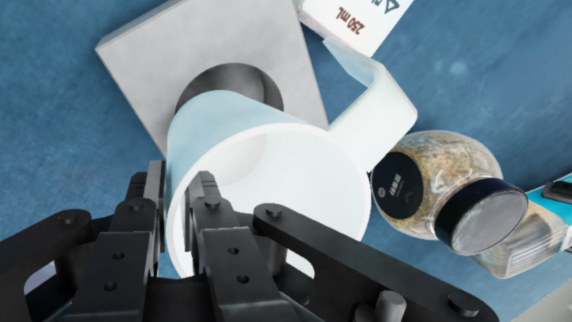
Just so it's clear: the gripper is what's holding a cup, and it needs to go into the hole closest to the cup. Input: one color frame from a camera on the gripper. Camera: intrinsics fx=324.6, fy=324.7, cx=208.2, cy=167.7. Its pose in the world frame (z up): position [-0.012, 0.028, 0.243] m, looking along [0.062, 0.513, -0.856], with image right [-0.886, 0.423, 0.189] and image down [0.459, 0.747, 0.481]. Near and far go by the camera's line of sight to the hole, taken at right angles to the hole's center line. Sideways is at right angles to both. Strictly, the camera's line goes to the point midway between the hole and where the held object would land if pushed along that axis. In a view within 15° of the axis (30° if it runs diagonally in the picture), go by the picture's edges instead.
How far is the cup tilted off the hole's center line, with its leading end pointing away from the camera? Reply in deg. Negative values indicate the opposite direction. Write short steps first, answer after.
If it were straight, the cup would be seen about 28° from end-on
It's seen about 21° from end-on
Its rear end leans 28 - 21 = 7° nearer to the camera, so its leading end points further from the camera
Final answer: 7

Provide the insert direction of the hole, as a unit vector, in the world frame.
[0.00, 0.00, -1.00]

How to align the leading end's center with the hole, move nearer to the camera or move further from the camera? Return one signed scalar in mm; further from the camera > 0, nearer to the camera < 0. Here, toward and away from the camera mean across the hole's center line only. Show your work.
Leading end at (218,141), hole at (230,120)
Gap along the axis ≈ 6.3 mm
Pushed straight in, it lands at (216,137)
Its miss has a component of 7.0 px further from the camera
Scale that way ≈ 1.36 px/mm
Offset = 7.0 / 1.36 = 5.1 mm
Final answer: -5.1

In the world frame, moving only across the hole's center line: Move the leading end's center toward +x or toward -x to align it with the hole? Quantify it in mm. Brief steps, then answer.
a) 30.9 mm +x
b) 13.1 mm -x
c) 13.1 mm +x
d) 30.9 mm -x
Move to the right ≈ 13.5 mm, along [-1.00, -0.07, 0.00]
Move further from the camera ≈ -5.2 mm, along [-0.07, 1.00, 0.00]
x: 13.5 × -1.0 + -5.2 × -0.07 = -13.1 mm
Final answer: b

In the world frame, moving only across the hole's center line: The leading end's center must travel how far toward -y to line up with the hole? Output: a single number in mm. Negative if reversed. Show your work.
Move to the right ≈ 13.5 mm, along [-1.00, -0.07, 0.00]
Move further from the camera ≈ -5.2 mm, along [-0.07, 1.00, 0.00]
y: 13.5 × -0.07 + -5.2 × 1.0 = -6.1 mm
Final answer: 6.1

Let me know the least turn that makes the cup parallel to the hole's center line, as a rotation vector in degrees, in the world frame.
[-6, 2, 0]

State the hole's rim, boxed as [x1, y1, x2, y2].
[173, 62, 283, 170]

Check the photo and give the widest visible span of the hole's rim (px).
114 px

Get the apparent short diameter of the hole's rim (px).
102 px

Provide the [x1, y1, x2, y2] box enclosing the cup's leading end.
[167, 89, 266, 187]

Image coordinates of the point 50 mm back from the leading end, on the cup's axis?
(237,171)

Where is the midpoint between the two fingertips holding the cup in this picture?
(173,187)

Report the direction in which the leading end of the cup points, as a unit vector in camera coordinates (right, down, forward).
[-0.17, -0.38, 0.91]

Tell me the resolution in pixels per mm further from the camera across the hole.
1.4

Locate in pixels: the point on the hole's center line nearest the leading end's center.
(232,124)

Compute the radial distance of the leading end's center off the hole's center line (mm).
14.5 mm
